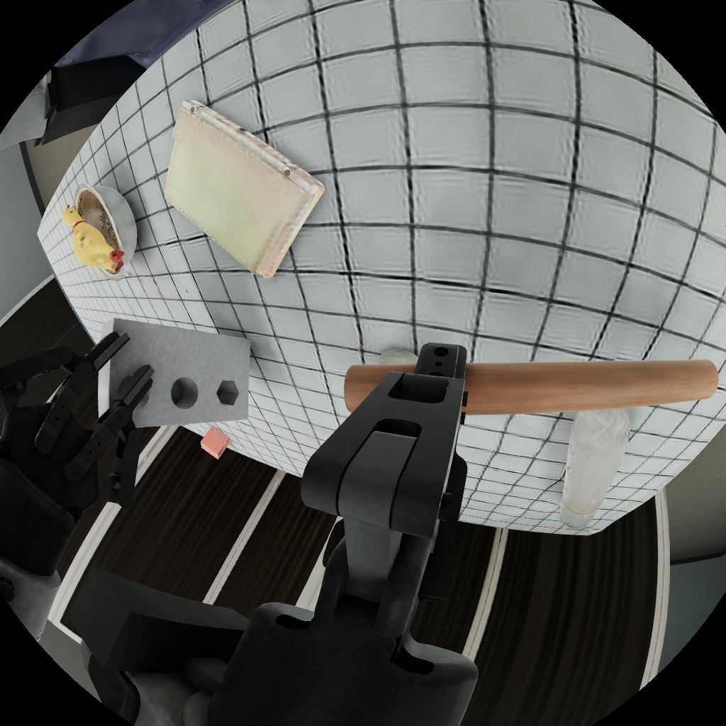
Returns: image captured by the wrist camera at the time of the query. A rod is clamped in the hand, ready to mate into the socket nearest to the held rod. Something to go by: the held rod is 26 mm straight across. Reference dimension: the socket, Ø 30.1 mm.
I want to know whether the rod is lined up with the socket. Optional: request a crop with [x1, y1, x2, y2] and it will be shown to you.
[140, 180, 560, 600]
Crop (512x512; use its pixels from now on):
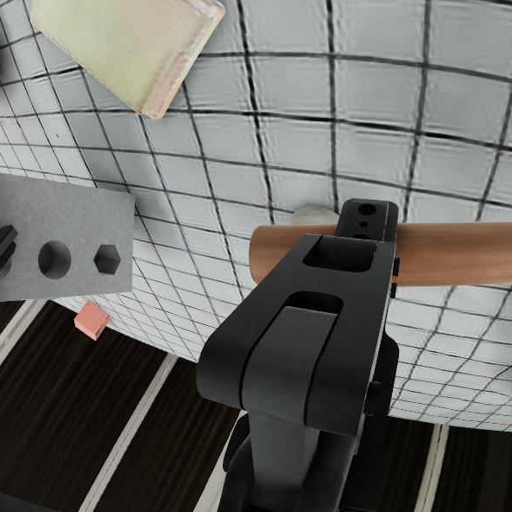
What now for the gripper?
Swing the rod's rear end 2 deg toward the bottom of the picture and 15 deg to the near side, pivoting on its leading end. Shift the rod 13 mm toward the bottom of the picture and 2 mm to the near side. Then slide it straight in.
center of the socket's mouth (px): (54, 259)
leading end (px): (256, 255)
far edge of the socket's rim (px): (71, 261)
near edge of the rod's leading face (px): (247, 253)
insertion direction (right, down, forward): [-0.87, 0.01, 0.49]
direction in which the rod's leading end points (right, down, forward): [-0.97, 0.01, 0.24]
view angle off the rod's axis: 73 deg
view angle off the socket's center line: 27 deg
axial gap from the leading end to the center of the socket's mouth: 179 mm
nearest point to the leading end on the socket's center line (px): (252, 284)
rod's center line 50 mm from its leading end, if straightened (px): (370, 258)
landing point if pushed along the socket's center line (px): (58, 243)
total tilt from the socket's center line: 15 deg
